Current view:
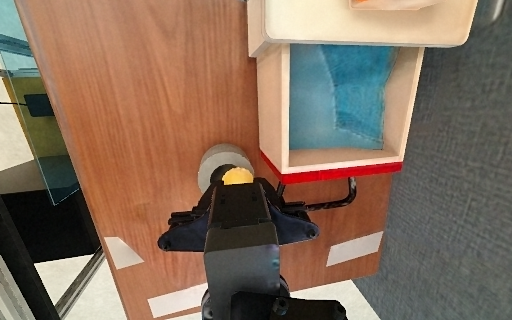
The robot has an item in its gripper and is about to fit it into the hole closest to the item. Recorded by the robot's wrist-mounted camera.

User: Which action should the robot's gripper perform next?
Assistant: Tilt the item's rear end 4 degrees to the right and 4 degrees nearer to the camera, pivoting on its leading end. Move the item 10.2 mm to the left and 2.8 mm nearer to the camera. Then slide it straight in.
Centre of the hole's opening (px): (226, 179)
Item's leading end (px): (237, 180)
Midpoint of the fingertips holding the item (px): (238, 188)
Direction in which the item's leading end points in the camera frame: [-0.12, -0.37, 0.92]
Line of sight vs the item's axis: 27 degrees
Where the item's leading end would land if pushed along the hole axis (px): (237, 179)
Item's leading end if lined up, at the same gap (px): (227, 180)
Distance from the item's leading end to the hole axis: 10.6 mm
